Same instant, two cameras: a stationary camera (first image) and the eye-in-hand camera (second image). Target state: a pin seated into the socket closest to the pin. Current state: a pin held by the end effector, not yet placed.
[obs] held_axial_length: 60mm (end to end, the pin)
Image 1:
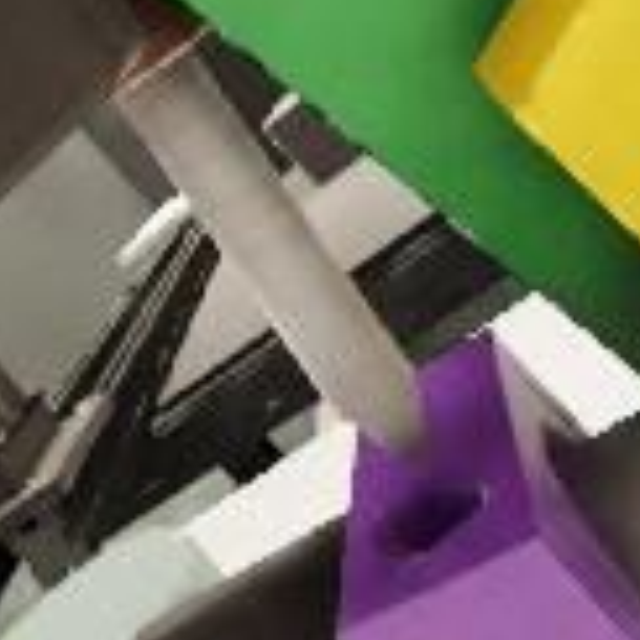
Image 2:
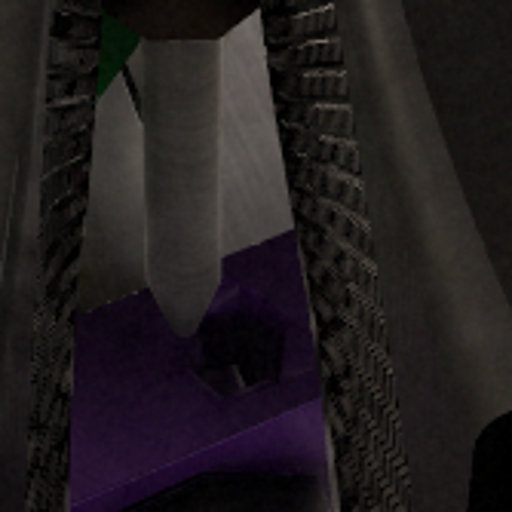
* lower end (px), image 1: (416, 454)
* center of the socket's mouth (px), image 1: (426, 512)
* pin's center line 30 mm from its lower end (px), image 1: (178, 110)
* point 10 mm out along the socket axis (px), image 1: (321, 394)
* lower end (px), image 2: (184, 327)
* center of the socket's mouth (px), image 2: (229, 342)
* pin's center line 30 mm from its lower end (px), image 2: (181, 35)
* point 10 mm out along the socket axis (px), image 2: (214, 279)
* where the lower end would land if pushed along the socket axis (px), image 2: (187, 342)
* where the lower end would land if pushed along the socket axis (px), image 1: (441, 481)

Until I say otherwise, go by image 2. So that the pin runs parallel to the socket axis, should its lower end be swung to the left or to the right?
right

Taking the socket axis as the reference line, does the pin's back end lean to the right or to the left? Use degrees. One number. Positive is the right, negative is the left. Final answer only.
10

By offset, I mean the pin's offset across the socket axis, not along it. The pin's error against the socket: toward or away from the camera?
Away

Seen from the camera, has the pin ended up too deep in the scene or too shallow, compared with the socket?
Too deep

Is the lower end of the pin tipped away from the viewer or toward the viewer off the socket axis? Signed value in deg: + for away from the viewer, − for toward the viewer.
-11

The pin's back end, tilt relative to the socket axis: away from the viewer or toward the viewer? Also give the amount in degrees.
away, 11 deg

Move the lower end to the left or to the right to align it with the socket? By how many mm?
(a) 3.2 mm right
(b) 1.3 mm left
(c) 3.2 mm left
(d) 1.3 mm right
a

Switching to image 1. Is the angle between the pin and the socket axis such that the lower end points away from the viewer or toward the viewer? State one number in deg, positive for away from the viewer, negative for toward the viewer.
14

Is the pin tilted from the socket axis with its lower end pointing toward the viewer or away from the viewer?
away
